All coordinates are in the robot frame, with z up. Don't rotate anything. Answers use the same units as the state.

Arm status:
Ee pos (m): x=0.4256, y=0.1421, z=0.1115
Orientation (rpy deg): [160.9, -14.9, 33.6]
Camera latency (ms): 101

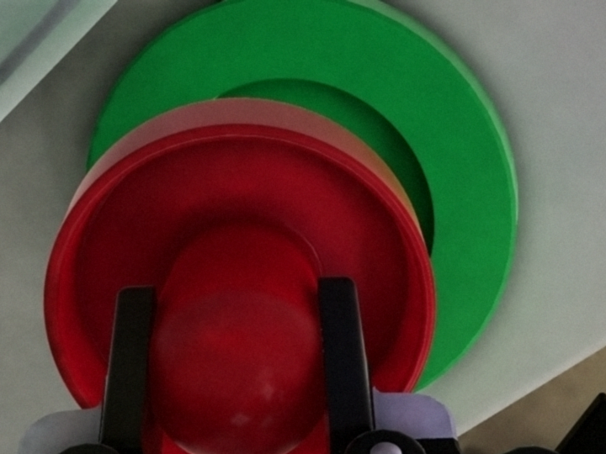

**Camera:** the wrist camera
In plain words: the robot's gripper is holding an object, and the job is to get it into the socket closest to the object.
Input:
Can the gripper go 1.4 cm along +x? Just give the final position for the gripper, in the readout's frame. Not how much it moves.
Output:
x=0.4396, y=0.1421, z=0.1115
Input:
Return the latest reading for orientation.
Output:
[160.9, -14.9, 33.6]
